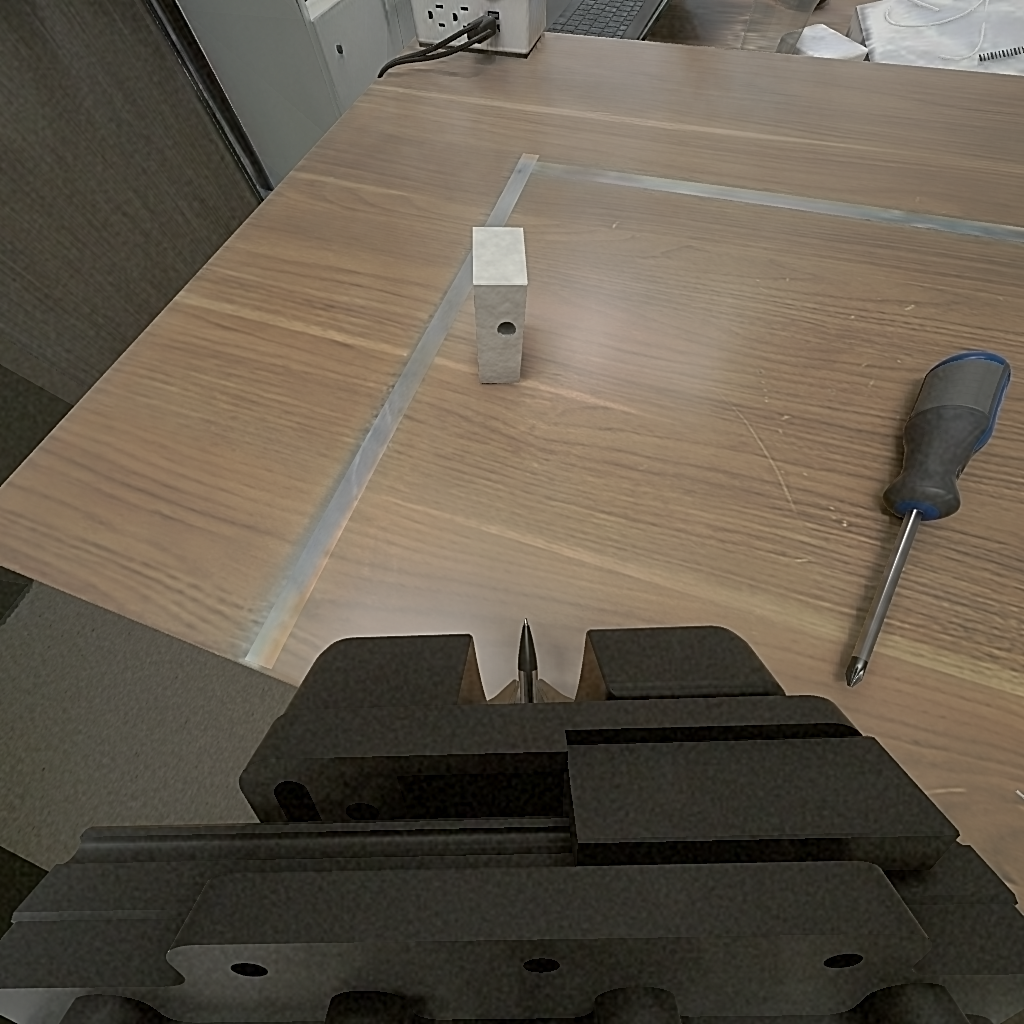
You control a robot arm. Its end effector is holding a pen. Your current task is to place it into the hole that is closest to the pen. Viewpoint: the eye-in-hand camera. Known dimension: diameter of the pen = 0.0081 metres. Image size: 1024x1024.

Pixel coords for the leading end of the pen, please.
(525, 618)
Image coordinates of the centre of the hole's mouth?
(506, 329)
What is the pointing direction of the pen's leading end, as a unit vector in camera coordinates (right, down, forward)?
[-0.04, -0.99, 0.10]
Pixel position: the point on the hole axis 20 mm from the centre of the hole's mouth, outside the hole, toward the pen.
(507, 356)
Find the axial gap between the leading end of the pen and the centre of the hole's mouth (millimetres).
161
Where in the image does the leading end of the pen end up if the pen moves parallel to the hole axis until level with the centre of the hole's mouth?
(509, 325)
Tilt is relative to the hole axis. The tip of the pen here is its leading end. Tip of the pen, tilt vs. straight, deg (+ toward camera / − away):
16.2°
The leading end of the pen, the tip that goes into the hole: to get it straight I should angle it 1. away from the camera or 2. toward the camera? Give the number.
1
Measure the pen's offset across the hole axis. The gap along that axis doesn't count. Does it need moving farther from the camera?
Yes.
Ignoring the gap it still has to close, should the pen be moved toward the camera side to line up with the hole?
No
